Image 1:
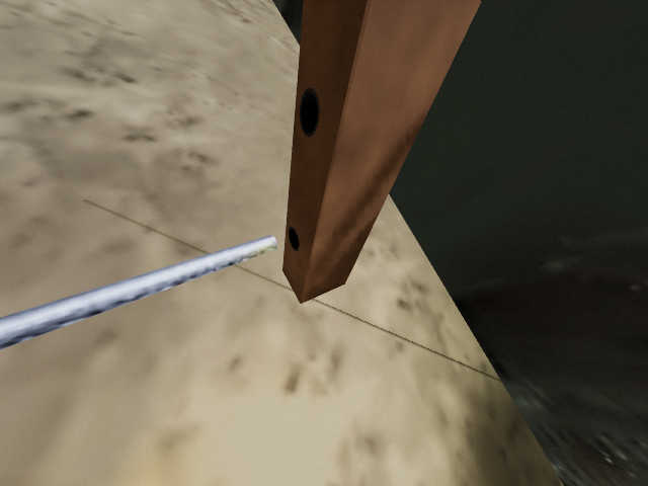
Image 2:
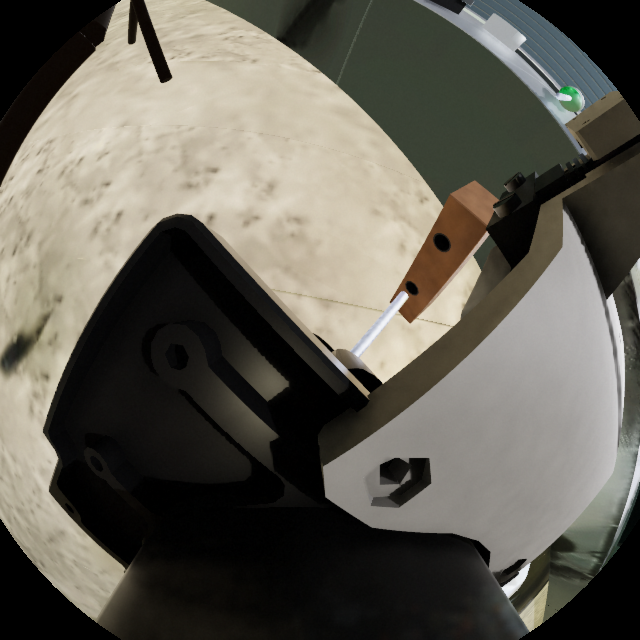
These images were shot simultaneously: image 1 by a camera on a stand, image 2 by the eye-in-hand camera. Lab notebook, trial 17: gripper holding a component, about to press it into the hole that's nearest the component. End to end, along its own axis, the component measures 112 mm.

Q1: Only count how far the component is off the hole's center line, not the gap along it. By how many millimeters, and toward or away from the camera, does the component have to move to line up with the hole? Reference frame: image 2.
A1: 1.5 mm away from the camera.

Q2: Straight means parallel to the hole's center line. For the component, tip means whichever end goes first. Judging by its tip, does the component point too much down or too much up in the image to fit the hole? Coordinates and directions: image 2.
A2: up

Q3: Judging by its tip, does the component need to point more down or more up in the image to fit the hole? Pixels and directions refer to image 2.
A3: down

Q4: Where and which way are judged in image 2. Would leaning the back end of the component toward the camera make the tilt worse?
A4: Yes
